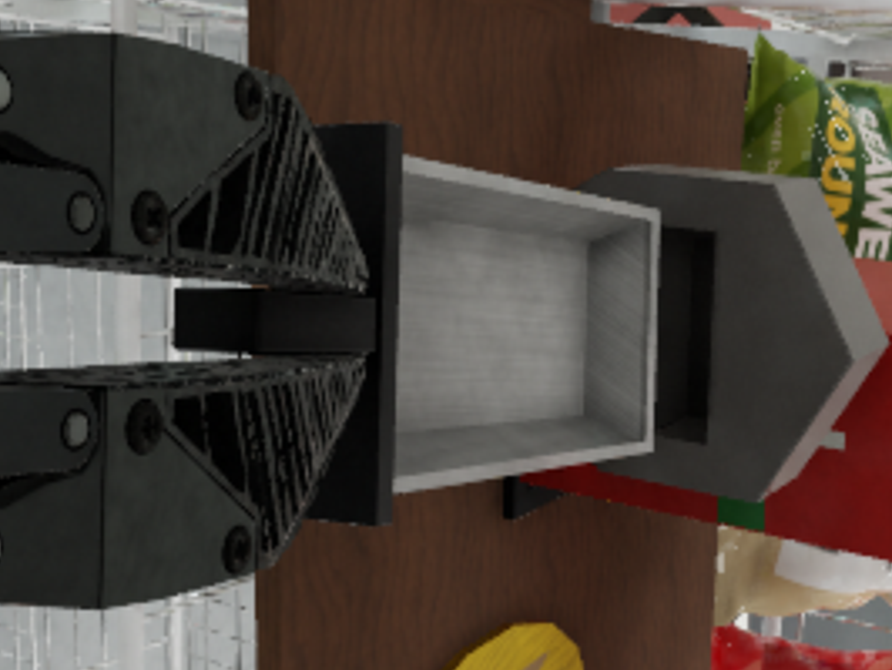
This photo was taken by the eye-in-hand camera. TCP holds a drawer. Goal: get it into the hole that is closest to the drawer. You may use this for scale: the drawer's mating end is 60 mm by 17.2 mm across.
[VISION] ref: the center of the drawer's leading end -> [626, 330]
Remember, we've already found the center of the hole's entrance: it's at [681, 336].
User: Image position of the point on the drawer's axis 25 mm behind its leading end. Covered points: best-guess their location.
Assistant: [571, 328]
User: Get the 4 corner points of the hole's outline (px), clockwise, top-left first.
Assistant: [655, 225], [716, 231], [706, 445], [648, 434]
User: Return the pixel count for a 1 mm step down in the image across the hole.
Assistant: 3.5
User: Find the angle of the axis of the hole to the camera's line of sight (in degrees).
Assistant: 30
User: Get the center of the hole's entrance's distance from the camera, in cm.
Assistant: 34.7 cm
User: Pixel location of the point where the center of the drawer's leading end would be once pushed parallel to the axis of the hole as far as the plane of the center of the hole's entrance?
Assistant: [707, 304]
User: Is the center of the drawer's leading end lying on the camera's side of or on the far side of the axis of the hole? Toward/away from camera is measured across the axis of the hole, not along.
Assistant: Camera's side
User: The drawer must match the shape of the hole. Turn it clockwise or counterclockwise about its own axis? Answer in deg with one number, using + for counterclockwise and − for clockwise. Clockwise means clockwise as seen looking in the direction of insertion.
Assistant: -6
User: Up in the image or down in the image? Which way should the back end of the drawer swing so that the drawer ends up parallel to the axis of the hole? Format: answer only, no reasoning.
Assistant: Down
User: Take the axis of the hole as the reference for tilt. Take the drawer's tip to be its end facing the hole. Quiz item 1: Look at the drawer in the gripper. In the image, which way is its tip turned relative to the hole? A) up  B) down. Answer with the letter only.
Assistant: B
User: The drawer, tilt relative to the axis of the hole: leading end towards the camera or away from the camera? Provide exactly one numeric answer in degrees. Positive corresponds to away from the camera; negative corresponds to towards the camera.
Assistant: +4
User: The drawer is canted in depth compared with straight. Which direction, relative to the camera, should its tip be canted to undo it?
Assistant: Toward the camera
